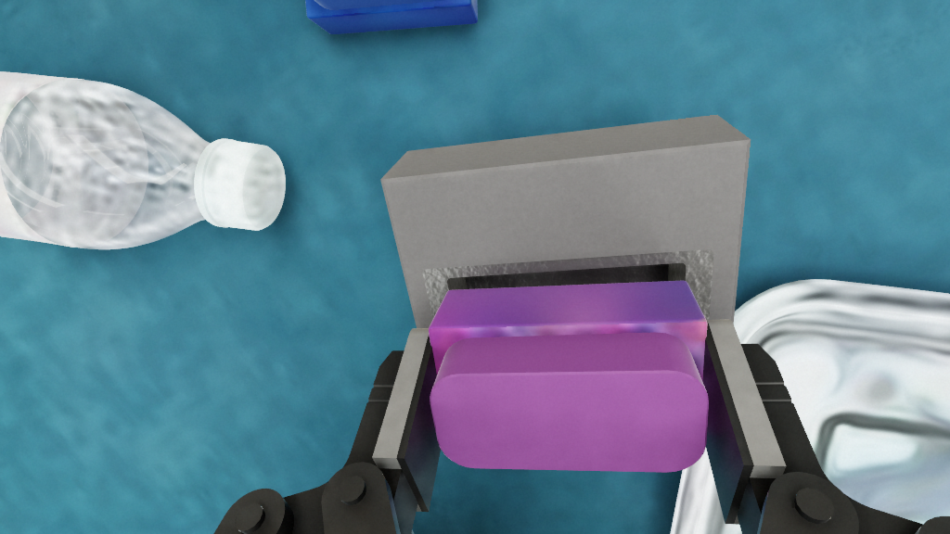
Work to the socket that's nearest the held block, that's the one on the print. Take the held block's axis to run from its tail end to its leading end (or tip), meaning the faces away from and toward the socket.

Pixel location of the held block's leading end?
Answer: (564, 335)

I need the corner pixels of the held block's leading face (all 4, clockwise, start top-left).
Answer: (446, 288), (687, 278), (682, 381), (460, 382)

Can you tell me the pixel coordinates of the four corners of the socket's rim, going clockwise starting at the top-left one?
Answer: (446, 278), (686, 262), (681, 363), (464, 369)

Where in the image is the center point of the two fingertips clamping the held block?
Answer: (563, 353)

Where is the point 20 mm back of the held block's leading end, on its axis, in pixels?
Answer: (565, 378)

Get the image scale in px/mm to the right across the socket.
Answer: 3.6

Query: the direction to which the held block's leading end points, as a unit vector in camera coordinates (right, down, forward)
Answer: [0.15, -0.39, 0.91]

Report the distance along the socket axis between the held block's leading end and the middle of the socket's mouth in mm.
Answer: 7.3 mm

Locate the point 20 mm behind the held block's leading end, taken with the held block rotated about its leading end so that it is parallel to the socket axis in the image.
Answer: (566, 384)

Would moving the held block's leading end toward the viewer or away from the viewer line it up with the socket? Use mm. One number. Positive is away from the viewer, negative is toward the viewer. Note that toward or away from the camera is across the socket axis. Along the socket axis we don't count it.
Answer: 0.4

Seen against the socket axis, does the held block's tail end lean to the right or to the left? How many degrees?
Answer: 0°

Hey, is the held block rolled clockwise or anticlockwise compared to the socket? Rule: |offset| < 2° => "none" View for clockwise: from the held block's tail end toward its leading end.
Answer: none

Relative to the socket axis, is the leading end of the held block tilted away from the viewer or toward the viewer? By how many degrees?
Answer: 5° away

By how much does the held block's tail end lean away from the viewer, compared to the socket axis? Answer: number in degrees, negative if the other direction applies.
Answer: -5
